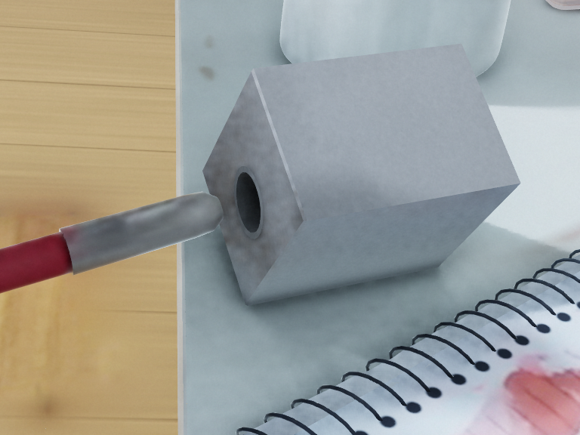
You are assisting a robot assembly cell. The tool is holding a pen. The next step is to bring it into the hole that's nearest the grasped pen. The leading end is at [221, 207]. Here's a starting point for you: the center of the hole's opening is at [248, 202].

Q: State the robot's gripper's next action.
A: Tilt the pen's rear end 6 degrees toward the top of the picture and 5 degrees nearer to the camera, pivoting on its leading end. Then push it straight in.
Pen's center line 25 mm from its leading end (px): [127, 234]
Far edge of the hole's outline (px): [237, 204]
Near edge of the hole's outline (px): [259, 200]
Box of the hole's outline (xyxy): [236, 172, 260, 233]
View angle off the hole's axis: 69 degrees
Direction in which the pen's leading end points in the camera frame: [0.91, -0.27, 0.30]
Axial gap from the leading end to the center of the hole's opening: 7.2 mm
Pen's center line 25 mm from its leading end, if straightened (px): [126, 223]
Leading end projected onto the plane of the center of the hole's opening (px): [247, 203]
